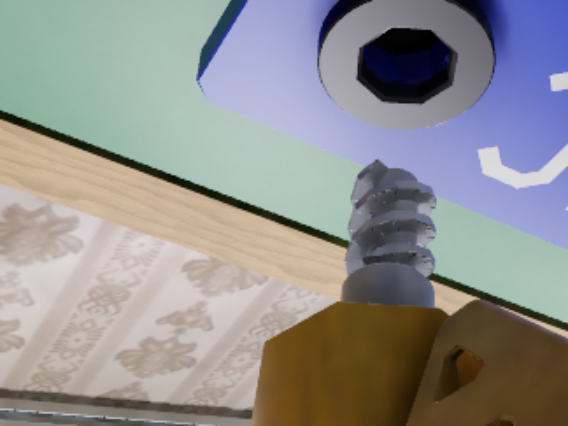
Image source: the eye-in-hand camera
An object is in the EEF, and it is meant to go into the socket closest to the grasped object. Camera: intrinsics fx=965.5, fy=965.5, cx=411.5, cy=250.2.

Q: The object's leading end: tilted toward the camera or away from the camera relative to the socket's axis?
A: away
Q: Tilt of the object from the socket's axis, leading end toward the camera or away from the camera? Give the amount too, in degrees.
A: away, 4°
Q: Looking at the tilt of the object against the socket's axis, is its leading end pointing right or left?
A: right
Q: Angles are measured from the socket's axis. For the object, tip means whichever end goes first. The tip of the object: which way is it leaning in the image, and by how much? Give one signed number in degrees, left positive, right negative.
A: -4°
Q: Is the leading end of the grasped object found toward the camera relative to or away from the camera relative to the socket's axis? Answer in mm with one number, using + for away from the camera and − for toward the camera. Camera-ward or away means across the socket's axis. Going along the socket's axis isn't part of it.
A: 2
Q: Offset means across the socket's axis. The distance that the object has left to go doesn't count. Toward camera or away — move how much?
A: 2 mm toward the camera.
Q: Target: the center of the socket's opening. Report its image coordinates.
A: (406, 66)
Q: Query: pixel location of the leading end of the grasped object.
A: (394, 184)
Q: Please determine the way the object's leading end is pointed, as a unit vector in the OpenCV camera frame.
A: [0.03, -0.74, 0.67]
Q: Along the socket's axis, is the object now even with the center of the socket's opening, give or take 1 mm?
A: no
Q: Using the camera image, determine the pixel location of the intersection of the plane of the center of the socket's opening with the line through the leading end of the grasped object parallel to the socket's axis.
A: (391, 77)
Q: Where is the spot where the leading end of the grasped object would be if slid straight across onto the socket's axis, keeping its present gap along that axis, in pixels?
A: (412, 173)
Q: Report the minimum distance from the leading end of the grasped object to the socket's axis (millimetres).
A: 3 mm
